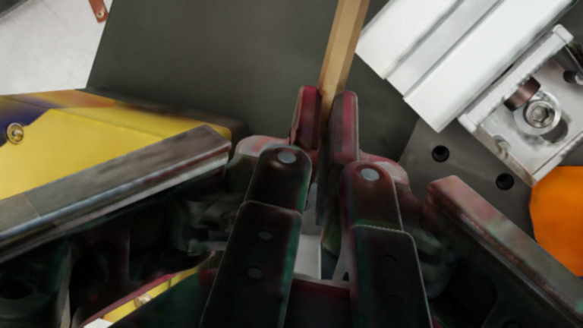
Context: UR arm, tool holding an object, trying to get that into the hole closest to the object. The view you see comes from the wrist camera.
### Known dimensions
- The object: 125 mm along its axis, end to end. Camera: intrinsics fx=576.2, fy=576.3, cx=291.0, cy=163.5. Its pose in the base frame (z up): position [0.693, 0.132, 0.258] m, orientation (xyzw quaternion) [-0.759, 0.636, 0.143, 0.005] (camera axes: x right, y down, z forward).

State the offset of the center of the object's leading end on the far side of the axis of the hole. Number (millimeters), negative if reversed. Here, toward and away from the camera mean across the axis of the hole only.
8.6

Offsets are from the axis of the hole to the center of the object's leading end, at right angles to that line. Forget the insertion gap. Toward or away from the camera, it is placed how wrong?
Too far away from the camera

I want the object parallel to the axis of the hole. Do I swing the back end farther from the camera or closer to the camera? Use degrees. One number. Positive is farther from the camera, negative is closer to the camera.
15.7

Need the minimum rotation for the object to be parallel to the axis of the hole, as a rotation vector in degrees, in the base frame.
[1, 15, 3]

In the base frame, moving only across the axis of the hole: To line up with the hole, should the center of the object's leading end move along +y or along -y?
-y

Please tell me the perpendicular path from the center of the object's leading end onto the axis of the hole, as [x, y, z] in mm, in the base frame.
[-2.3, -1.0, 8.2]

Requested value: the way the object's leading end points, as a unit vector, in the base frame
[-0.85, 0.16, -0.50]
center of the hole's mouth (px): (299, 204)
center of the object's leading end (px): (305, 178)
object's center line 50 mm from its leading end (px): (341, 46)
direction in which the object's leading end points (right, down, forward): [-0.17, 0.71, 0.69]
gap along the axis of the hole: 4.7 mm
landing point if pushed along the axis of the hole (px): (302, 190)
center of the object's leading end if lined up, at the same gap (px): (302, 191)
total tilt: 15.7 deg
